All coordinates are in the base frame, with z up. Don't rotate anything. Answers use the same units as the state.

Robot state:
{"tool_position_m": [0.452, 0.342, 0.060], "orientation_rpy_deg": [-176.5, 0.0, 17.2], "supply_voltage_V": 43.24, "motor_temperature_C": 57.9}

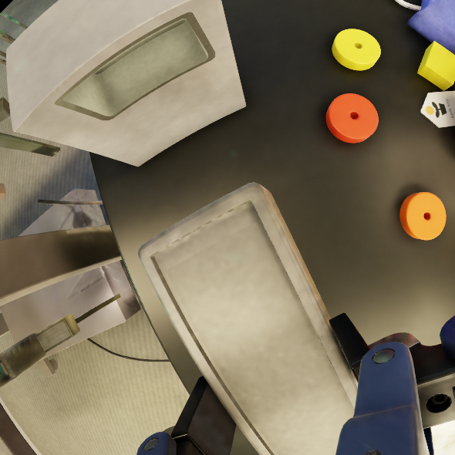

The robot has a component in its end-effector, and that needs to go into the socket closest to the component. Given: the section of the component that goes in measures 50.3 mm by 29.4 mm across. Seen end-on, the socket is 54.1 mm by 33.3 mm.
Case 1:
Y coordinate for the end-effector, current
0.342
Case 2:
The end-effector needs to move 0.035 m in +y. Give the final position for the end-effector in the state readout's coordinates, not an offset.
[0.452, 0.377, 0.060]
